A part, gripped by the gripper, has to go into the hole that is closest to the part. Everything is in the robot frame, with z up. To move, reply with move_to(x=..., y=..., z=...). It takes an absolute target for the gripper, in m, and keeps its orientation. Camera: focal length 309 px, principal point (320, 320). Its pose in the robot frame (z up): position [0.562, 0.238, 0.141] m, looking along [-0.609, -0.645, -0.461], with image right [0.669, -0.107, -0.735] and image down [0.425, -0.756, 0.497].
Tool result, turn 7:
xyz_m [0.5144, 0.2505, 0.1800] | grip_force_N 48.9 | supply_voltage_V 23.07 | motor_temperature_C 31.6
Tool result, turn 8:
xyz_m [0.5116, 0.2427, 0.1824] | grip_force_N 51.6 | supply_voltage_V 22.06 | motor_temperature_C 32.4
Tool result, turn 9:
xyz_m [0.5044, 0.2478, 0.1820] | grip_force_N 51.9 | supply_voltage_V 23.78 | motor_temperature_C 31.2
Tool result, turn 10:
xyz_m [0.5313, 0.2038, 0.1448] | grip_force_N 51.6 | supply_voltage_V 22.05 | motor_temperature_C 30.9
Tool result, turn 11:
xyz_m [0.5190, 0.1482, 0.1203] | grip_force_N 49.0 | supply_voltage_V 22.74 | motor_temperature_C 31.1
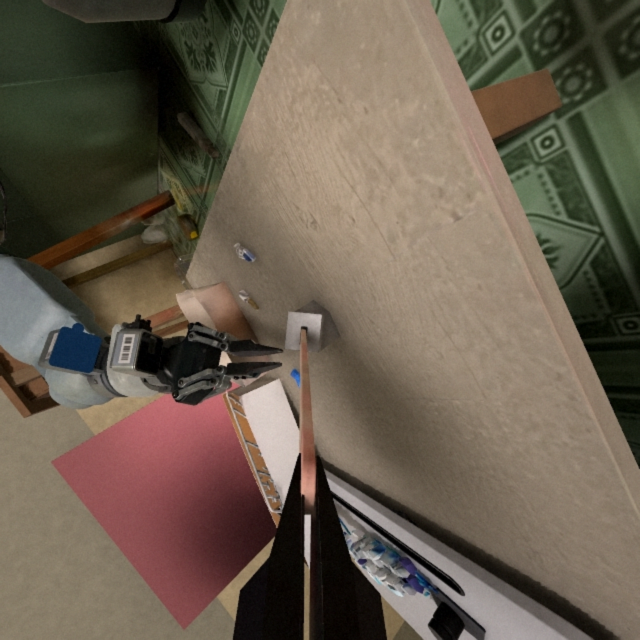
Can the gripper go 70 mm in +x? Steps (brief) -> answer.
Now at [0.5190, 0.1482, 0.1203]
Move by [0.0700, 0.0000, 0.0000]
x: 0.5190 + 0.0700 = 0.5890
y: 0.1482 + 0.0000 = 0.1482
z: 0.1203 + 0.0000 = 0.1203
Answer: move_to(x=0.5890, y=0.1482, z=0.1203)
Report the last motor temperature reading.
31.1 C
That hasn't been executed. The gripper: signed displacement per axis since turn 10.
[-0.0123, -0.0556, -0.0245]
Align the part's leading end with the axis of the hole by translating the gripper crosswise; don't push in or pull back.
move_to(x=0.5189, y=0.1485, z=0.1201)
